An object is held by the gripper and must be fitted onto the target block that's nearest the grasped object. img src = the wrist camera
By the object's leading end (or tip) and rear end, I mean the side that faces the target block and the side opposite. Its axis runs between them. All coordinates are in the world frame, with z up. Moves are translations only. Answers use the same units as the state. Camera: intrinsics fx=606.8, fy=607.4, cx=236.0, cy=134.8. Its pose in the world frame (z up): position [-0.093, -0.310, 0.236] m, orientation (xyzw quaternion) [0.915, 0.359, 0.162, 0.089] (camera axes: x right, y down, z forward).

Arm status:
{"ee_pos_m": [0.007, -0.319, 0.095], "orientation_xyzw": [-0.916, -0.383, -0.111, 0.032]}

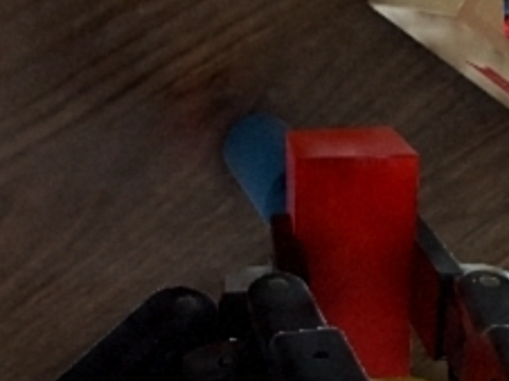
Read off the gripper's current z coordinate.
0.095
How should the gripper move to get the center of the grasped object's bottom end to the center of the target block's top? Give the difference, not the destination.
[-0.004, -0.001, -0.014]
